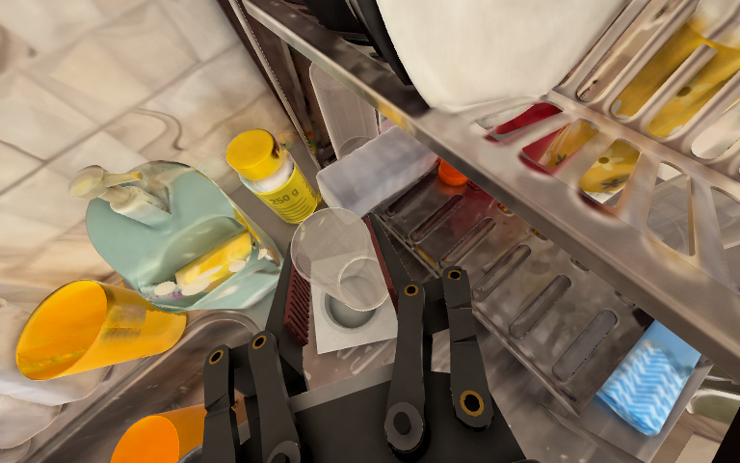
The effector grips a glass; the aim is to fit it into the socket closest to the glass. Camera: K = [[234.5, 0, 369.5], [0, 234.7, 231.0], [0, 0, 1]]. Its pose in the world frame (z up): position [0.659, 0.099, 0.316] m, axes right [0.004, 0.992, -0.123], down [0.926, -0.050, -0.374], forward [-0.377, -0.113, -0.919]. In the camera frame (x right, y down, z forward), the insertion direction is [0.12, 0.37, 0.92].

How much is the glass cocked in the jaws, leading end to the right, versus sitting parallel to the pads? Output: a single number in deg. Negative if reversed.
0.4

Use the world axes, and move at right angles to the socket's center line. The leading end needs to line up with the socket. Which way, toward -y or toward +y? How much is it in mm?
21 mm -y

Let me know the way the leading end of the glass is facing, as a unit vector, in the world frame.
[0.01, 0.02, -1.00]

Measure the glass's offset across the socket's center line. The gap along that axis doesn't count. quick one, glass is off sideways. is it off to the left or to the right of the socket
to the right

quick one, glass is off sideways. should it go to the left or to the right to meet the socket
to the left

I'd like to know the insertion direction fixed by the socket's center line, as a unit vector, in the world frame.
[0.00, 0.00, -1.00]

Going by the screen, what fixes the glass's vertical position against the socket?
Bring it lower

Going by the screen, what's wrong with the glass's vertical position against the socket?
It's high
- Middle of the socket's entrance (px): (350, 299)
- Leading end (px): (363, 282)
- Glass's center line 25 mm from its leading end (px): (359, 277)
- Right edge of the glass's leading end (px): (391, 281)
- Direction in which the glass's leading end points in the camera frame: [0.14, 0.38, 0.91]

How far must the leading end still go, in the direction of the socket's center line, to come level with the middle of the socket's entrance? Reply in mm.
Can't tell exactly when looking along the axis: probably 15 to 45 mm. A look from the side would settle it.
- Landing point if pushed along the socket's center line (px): (367, 286)
